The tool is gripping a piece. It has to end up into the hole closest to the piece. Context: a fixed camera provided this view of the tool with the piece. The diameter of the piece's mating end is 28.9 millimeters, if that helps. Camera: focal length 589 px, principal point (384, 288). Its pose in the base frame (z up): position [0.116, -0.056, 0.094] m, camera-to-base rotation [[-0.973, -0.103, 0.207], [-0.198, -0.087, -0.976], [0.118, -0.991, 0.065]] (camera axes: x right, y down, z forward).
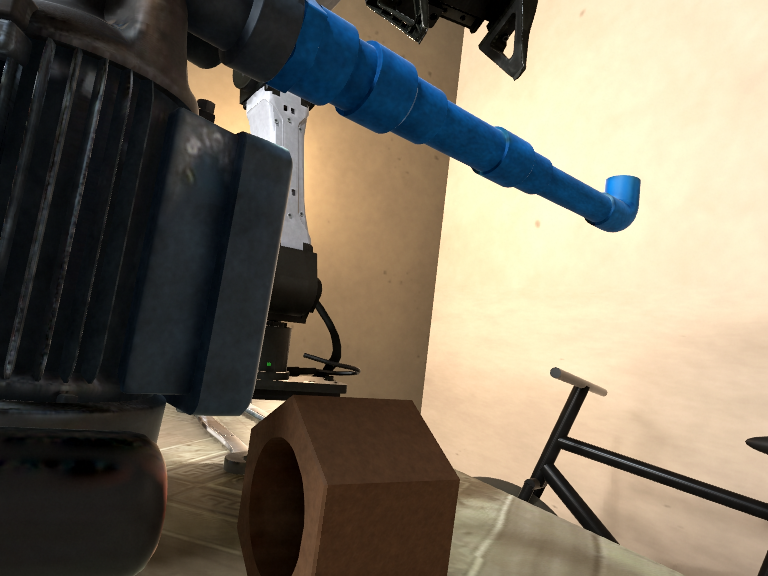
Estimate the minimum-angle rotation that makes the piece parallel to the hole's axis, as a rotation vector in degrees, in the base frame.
[-1, 1, -1]
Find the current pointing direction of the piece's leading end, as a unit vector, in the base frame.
[-0.72, -0.69, -0.04]
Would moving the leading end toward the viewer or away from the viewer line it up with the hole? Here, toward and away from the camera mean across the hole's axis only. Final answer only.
Toward
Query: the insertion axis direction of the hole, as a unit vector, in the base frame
[-0.73, -0.68, 0.00]
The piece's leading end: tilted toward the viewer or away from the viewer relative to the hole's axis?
Away
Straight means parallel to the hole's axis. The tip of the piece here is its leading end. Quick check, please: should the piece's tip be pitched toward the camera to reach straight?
Yes
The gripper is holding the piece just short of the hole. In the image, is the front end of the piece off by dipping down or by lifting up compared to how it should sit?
down
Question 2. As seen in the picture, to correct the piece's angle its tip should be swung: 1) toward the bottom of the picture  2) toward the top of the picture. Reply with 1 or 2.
2
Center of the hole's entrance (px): (274, 509)
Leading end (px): (156, 504)
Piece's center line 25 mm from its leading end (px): (13, 507)
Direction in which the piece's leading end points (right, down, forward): [0.83, 0.17, 0.53]
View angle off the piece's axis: 76°
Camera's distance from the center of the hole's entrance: 13.8 cm
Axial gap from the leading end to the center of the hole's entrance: 23.3 mm
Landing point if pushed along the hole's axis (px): (264, 498)
